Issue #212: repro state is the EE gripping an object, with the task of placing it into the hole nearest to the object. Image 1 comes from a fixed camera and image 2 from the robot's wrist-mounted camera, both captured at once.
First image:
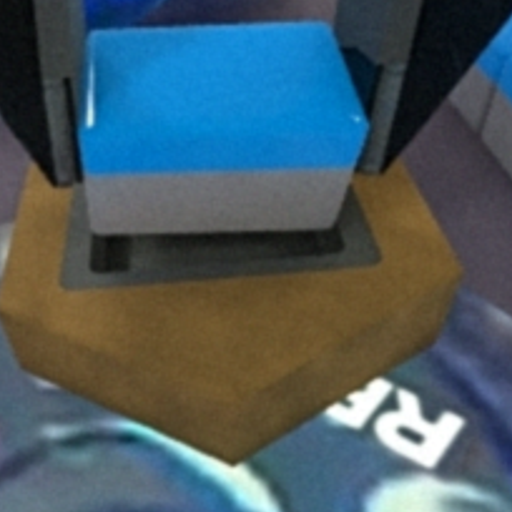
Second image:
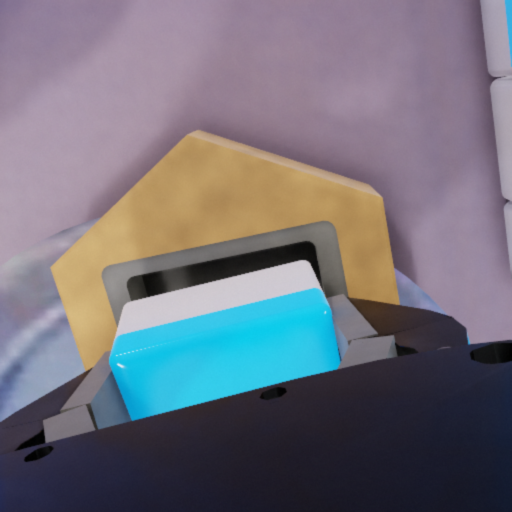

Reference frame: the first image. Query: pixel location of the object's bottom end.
[205, 176]

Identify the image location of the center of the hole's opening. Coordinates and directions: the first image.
[207, 206]

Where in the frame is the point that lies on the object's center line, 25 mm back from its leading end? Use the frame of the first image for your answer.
[214, 80]

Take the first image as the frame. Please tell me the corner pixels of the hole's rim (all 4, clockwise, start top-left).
[98, 170], [309, 148], [348, 252], [88, 274]

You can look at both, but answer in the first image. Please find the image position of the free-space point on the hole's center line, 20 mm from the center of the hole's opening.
[204, 132]

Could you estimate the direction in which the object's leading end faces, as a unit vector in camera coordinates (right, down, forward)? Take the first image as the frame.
[0.05, 0.60, 0.80]

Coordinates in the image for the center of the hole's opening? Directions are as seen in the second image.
[234, 324]

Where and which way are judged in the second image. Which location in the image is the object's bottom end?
[231, 336]

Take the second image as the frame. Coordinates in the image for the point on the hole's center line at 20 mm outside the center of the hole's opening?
[228, 354]

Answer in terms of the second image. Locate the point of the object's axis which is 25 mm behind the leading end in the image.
[236, 391]

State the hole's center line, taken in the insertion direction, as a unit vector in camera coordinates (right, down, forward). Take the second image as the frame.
[0.03, -0.28, 0.96]

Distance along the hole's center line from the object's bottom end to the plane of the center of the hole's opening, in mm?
8.6 mm

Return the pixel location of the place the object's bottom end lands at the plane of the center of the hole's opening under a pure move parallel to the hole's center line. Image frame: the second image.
[233, 324]

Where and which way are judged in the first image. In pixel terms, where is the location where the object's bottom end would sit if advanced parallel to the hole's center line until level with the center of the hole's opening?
[206, 206]

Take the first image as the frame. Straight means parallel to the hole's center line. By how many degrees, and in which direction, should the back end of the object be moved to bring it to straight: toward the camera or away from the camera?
8°, away from the camera

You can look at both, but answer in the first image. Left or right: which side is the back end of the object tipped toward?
Right

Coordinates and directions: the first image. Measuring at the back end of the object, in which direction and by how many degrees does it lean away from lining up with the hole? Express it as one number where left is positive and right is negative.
-6°
